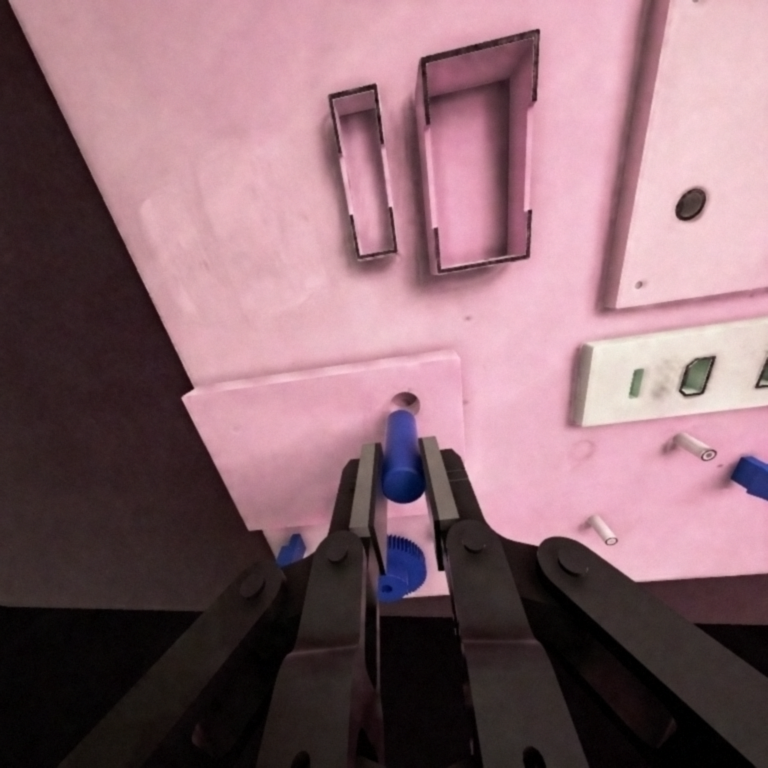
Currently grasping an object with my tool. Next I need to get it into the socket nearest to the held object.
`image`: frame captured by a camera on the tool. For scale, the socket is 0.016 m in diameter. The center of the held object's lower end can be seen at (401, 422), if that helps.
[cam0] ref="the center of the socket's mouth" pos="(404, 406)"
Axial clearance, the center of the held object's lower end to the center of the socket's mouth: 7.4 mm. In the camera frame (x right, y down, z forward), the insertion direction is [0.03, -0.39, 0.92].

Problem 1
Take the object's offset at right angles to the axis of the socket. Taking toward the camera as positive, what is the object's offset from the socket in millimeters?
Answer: -6 mm
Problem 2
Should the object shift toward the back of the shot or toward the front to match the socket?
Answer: Toward the front
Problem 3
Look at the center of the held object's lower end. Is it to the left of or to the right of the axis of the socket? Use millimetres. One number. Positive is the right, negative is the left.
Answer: -3
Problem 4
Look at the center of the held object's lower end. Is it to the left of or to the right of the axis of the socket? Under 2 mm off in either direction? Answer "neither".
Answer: Left
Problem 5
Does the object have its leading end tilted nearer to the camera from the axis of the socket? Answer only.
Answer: No
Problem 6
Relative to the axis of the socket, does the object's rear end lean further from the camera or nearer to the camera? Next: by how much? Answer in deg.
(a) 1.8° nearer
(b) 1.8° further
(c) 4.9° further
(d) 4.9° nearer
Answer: d
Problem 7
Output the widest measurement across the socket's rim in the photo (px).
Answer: 30
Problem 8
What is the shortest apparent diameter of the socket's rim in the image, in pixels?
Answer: 27
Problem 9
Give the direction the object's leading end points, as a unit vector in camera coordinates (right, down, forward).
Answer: [0.05, -0.32, 0.95]
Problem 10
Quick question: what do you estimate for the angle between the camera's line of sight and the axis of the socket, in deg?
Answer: 28.1
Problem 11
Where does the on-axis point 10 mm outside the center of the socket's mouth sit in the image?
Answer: (405, 415)
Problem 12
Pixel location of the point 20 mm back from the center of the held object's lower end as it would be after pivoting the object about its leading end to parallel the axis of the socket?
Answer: (402, 446)
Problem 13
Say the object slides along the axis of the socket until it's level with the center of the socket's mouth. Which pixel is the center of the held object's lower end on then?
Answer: (400, 415)
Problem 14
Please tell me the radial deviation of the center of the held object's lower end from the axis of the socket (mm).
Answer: 6
